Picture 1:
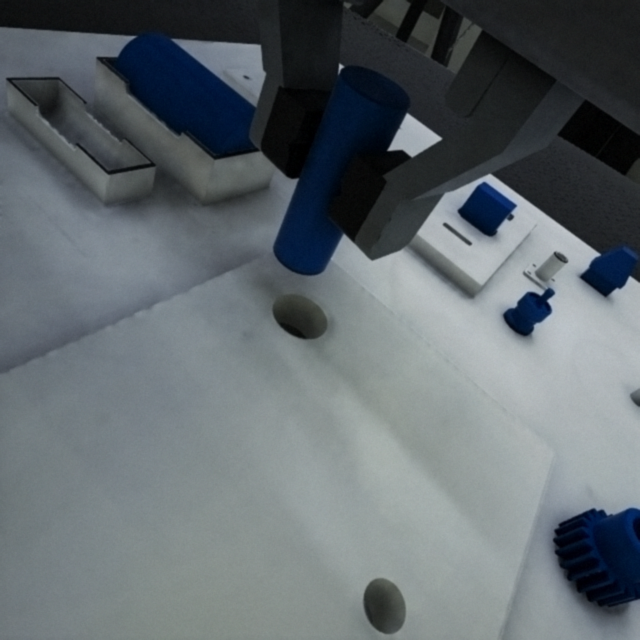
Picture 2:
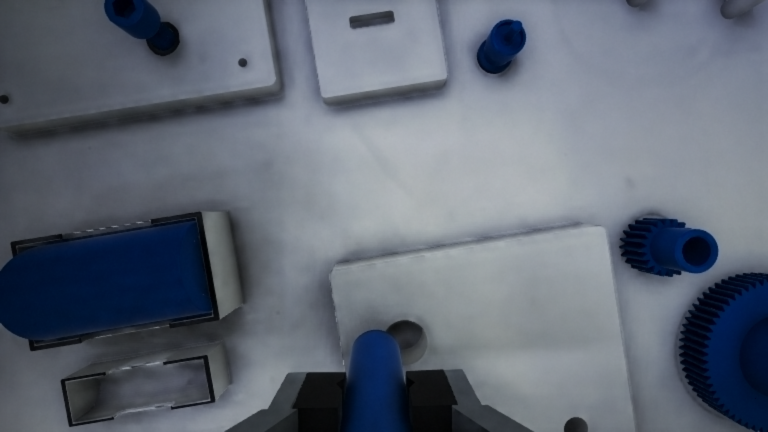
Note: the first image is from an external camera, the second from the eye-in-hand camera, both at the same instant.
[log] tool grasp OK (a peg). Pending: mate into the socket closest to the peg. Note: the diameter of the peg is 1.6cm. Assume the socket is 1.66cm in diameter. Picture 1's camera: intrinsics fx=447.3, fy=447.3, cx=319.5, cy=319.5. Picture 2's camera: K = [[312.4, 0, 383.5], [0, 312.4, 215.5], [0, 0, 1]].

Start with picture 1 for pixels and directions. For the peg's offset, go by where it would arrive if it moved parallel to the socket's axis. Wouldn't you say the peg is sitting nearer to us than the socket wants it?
No
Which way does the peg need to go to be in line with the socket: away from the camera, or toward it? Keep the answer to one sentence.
It needs to go toward the camera.
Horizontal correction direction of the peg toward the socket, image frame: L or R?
R
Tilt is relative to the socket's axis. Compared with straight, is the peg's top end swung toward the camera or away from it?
The top end is swung toward the camera.
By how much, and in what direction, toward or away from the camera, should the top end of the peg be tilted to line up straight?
4° away from the camera
